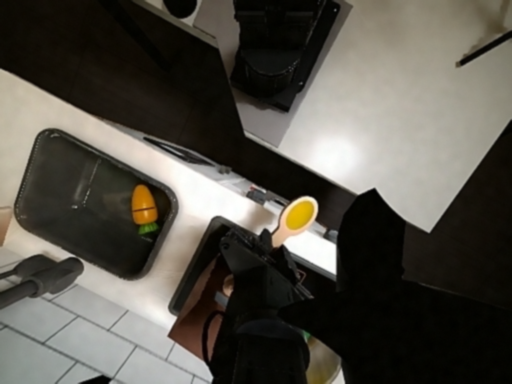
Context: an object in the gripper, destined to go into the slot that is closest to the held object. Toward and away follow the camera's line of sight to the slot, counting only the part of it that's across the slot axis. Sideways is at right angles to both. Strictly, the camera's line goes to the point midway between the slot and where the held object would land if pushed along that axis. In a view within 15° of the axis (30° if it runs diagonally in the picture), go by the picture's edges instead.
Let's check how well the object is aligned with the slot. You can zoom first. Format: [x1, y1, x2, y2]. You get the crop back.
[170, 260, 270, 360]
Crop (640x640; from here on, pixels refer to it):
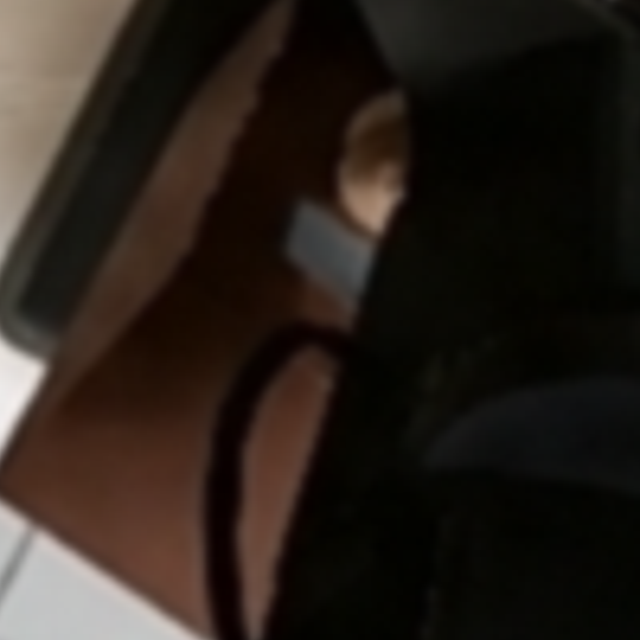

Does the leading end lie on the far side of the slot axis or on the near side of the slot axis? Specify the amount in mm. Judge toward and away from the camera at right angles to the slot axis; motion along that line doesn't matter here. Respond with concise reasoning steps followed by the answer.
Leading end at x=361, y=206, slot at x=352, y=268
Gap along the axis ≈ 1.8 mm
Pushed straight in, it lands at x=355, y=212
Its miss has a component of 36.4 px to the far side
Scale that way ≈ 4.1 px/mm
Offset = 36.4 / 4.1 = 8.9 mm
Answer: Far side, 8.9 mm

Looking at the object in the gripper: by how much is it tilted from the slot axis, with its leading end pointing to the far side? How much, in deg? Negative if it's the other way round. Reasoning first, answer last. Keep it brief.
Leading end at x=361, y=206
10 mm back along its center line: x=398, y=167
If it were straight, that would be at x=395, y=169
The difference has a component of 3.3 px to the far side
At about 3.57 px/mm, that's 3.3 / 3.57 = 0.9 mm
Its back end leans asin(0.9 / 10) = 5° that way, so its leading end points to the near side
Answer: -5

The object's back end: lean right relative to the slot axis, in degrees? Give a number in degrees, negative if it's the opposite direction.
0
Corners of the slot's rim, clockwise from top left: x=302, y=198, x=415, y=282, x=405, y=342, x=284, y=253
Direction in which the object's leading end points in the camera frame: [-0.67, 0.74, 0.02]
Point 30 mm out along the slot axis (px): x=461, y=151
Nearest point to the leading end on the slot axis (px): x=358, y=261
